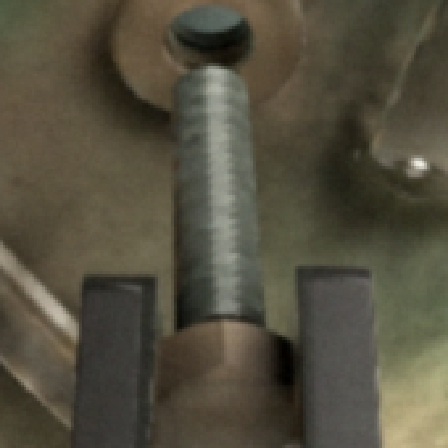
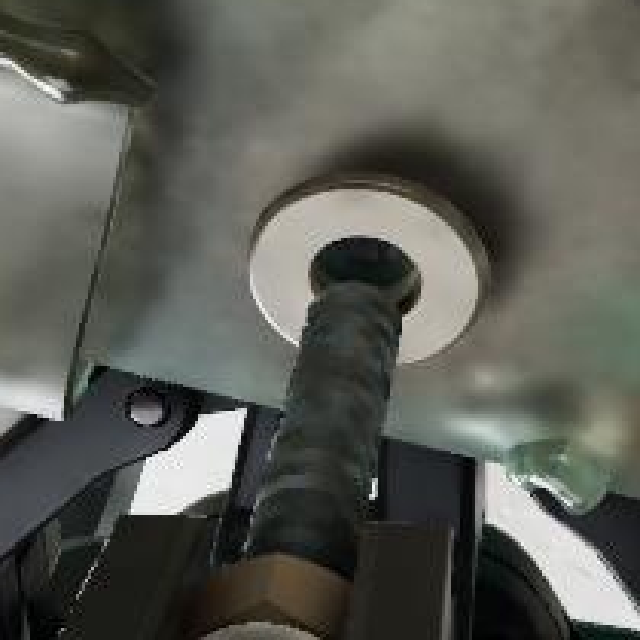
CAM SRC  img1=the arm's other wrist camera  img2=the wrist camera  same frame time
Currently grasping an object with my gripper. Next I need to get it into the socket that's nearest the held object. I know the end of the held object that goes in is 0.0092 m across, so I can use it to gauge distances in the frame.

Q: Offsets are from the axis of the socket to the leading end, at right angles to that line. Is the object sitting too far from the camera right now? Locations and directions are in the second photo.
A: No

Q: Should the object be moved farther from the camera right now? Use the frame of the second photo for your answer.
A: Yes

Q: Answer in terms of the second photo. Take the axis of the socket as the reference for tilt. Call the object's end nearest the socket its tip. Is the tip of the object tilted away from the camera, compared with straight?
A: Yes
